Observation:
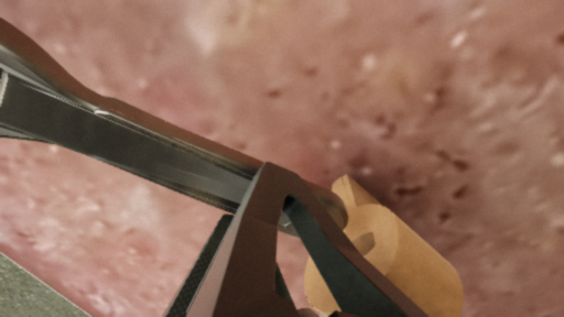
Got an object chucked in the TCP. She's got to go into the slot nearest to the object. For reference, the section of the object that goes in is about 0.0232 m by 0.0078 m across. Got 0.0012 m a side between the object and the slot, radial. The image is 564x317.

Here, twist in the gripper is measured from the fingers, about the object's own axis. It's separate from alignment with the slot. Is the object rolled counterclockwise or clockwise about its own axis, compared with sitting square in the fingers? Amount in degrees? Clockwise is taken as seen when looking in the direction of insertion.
Clockwise, 1.7 degrees
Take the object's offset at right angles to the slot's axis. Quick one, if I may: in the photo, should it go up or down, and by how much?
Down, 7.3 mm
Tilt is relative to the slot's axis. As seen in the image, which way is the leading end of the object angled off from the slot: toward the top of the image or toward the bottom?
top
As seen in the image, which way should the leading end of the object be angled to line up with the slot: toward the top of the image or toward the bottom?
bottom
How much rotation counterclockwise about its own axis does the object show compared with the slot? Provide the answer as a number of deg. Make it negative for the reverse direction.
-1.4
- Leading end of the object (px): [342, 226]
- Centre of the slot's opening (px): [347, 254]
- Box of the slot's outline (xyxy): [322, 232, 375, 276]
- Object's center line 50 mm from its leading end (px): [226, 178]
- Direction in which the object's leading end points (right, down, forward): [0.83, 0.38, 0.42]
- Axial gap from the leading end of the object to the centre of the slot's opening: 8.8 mm
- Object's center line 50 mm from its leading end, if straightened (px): [244, 146]
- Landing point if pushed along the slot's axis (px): [357, 238]
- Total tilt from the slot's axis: 14.1 degrees
